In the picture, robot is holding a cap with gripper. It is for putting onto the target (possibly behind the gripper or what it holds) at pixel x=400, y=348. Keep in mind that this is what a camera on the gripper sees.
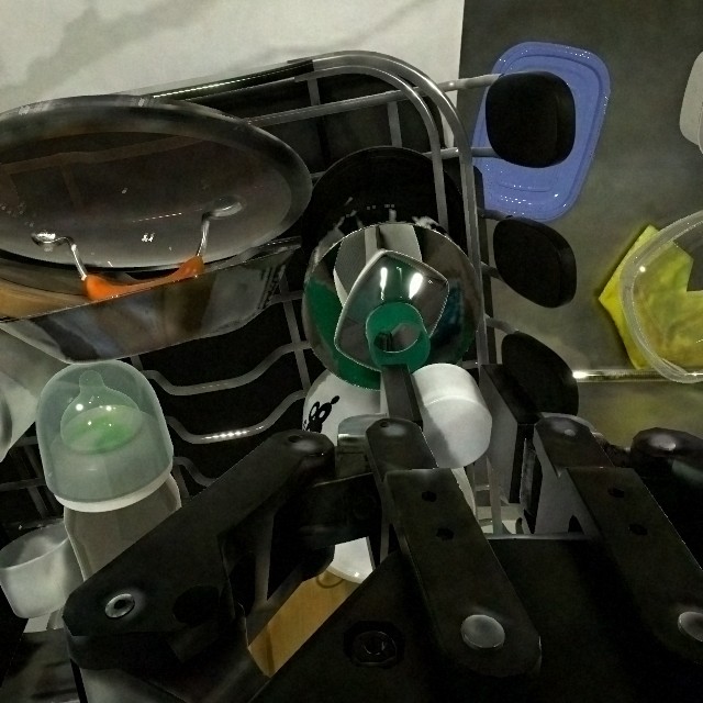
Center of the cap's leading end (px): (438, 399)
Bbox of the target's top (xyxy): [369, 320, 430, 375]
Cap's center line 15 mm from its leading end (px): (448, 428)
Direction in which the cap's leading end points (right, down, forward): [-0.05, -0.44, 0.89]
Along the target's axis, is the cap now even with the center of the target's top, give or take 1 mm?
No
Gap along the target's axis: 31.6 mm
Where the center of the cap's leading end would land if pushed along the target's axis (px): (421, 351)
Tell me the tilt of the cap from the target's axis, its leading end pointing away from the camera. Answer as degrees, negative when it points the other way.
-1
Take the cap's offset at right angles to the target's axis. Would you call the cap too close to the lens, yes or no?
No
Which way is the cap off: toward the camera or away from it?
Away from the camera, 3.5 mm.
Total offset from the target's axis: 7.4 mm
